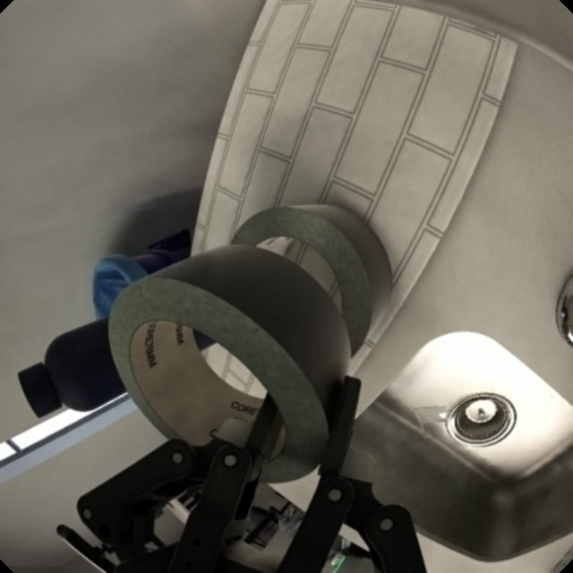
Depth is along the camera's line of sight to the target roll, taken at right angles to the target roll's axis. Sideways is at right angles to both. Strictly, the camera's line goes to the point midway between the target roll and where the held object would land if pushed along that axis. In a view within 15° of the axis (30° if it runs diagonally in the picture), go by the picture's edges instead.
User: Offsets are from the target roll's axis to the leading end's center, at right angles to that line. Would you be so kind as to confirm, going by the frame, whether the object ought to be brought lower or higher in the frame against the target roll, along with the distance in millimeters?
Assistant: Higher, 13.3 mm
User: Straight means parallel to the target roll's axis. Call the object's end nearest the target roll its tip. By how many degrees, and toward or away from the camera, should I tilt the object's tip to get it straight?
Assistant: 10 degrees, toward the camera.
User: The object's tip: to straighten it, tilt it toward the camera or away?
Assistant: Toward, by 10°.
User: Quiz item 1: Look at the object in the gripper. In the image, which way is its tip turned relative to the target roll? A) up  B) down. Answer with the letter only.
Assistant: A
